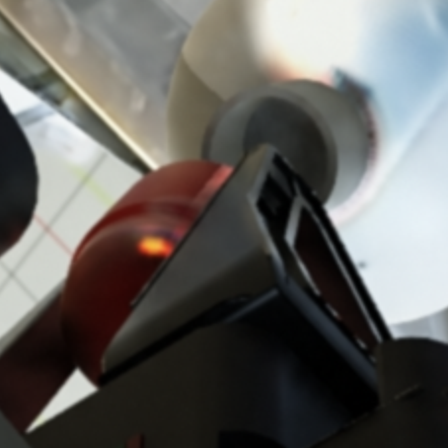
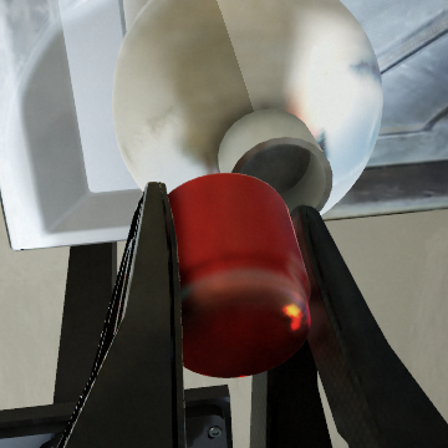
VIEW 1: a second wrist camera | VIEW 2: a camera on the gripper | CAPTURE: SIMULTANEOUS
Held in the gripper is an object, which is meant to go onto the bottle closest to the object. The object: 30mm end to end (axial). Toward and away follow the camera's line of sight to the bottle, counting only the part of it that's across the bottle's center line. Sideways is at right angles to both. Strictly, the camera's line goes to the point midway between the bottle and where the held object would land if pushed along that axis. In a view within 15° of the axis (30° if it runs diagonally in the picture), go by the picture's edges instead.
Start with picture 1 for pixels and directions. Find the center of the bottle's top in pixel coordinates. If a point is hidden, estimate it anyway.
[267, 159]

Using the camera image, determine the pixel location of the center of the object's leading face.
[203, 248]

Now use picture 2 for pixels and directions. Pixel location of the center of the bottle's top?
[280, 186]

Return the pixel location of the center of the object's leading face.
[218, 224]

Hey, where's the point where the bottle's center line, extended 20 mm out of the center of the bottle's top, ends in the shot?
[302, 234]

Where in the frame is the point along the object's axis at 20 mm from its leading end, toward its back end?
[231, 297]

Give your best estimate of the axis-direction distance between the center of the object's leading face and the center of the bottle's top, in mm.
8

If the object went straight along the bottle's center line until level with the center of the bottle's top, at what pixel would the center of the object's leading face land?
[213, 204]

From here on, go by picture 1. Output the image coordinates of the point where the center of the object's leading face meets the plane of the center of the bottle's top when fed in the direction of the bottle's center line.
[224, 238]

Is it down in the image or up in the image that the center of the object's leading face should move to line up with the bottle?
up

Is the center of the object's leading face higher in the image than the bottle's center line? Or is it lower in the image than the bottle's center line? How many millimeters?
9 mm lower

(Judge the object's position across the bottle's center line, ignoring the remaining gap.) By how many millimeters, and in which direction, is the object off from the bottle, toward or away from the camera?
12 mm away from the camera

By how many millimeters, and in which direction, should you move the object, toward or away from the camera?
12 mm toward the camera

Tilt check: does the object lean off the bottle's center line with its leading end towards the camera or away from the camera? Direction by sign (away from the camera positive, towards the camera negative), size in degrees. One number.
5

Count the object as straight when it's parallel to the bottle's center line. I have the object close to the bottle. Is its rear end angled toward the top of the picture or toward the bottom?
Bottom

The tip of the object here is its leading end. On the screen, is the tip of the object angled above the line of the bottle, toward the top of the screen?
Yes
